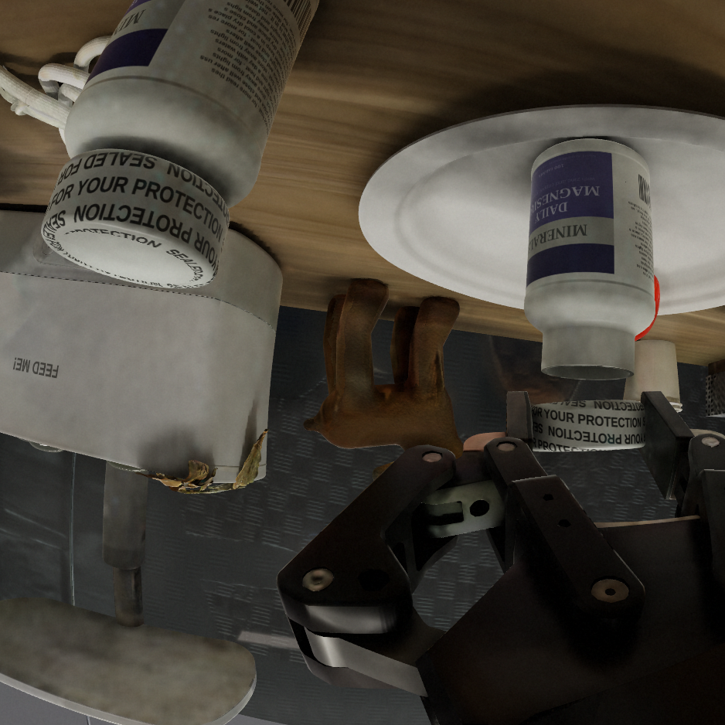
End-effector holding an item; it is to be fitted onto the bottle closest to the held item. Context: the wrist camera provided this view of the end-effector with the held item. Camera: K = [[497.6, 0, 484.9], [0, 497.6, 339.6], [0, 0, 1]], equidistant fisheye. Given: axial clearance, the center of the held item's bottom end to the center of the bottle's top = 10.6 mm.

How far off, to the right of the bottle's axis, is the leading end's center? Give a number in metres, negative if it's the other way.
0.0000

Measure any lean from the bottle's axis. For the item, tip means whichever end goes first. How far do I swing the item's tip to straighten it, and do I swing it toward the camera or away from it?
2°, away from the camera

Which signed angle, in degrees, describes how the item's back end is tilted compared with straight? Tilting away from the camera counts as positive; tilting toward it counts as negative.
+2°

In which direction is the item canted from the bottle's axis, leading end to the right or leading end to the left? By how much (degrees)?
left, 5°

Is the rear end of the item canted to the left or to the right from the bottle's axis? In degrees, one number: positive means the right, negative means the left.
5

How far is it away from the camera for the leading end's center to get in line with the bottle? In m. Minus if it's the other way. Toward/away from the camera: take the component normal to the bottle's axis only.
0.0001
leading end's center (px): (585, 404)
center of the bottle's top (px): (587, 373)
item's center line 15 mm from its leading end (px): (587, 448)
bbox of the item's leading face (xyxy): [528, 399, 642, 408]
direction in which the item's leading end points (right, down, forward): [-0.01, -0.98, 0.20]
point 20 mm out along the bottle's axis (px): (584, 432)
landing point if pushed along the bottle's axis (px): (587, 373)
